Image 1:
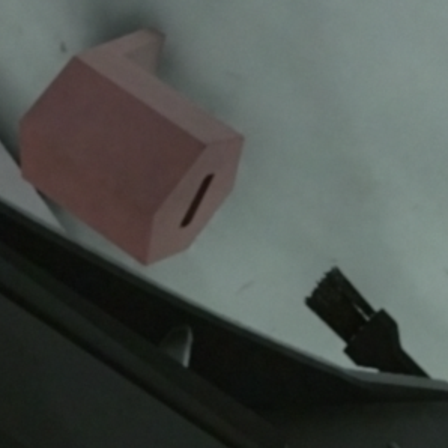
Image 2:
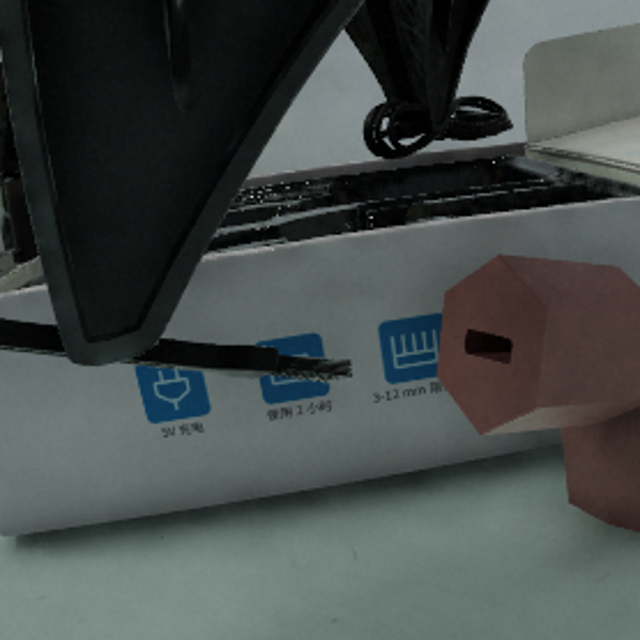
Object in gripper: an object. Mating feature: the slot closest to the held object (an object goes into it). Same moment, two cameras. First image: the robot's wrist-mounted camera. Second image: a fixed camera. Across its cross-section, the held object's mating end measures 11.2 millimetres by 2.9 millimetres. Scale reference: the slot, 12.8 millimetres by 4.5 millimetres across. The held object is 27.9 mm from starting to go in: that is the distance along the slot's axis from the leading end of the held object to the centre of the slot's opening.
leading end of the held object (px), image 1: (316, 282)
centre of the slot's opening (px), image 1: (196, 201)
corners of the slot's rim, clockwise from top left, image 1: (205, 175), (216, 172), (189, 225), (177, 229)
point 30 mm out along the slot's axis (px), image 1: (321, 287)
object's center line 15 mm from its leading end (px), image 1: (370, 338)
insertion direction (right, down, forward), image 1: [-0.81, -0.54, 0.20]
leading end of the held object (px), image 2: (343, 371)
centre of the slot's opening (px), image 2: (487, 346)
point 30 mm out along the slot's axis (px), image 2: (338, 346)
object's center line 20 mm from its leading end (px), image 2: (219, 359)
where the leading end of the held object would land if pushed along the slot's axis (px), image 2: (479, 368)
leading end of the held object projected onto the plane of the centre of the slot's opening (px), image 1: (204, 204)

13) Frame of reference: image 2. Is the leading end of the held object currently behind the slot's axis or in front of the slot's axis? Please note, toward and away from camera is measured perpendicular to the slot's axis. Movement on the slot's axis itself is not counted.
behind

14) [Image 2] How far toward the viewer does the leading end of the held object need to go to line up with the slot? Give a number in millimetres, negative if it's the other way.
2

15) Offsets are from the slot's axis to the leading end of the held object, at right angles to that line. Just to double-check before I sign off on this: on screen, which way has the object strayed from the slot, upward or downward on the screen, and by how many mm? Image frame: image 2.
Downward, 4 mm

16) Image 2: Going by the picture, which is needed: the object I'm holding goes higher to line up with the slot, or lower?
higher

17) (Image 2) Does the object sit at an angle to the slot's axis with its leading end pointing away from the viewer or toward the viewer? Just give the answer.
toward

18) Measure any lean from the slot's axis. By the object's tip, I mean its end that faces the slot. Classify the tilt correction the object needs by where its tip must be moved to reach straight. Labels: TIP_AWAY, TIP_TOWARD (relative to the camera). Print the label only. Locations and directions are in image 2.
TIP_AWAY

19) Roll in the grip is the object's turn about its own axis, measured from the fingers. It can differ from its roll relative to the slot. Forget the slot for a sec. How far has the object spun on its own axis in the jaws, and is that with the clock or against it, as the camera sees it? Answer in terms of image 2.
15 degrees against the clock

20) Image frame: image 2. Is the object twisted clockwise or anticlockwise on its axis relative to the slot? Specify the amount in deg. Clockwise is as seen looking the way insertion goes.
15 deg anticlockwise

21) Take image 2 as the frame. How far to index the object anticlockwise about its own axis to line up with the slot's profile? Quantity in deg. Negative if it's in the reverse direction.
-15

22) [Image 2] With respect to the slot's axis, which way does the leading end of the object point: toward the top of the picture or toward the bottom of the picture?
down

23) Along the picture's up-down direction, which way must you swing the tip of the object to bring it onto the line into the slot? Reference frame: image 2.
Upward
